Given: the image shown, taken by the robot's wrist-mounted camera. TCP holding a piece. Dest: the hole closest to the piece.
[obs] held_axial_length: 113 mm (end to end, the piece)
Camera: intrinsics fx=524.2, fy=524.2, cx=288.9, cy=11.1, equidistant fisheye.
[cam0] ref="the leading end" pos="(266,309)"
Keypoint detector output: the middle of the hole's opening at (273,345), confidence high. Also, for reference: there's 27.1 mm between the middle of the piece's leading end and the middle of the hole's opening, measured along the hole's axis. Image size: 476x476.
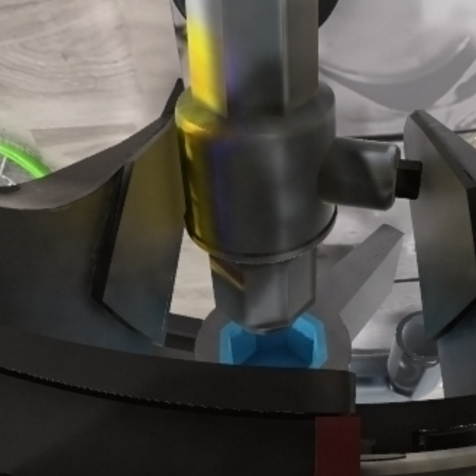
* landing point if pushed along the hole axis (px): (268,351)

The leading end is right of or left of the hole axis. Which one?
left
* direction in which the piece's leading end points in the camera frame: [0.01, 0.97, 0.23]
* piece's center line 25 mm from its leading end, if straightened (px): (264,260)
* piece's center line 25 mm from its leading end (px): (263,251)
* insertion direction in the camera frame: [-0.01, 0.93, 0.38]

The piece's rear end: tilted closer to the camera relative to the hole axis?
no

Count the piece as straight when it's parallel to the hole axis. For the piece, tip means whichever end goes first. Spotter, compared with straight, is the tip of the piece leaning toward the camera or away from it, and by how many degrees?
Toward the camera, 9°

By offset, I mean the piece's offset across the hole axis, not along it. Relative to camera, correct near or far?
Far

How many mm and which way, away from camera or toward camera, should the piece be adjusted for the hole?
2.8 mm away from the camera.
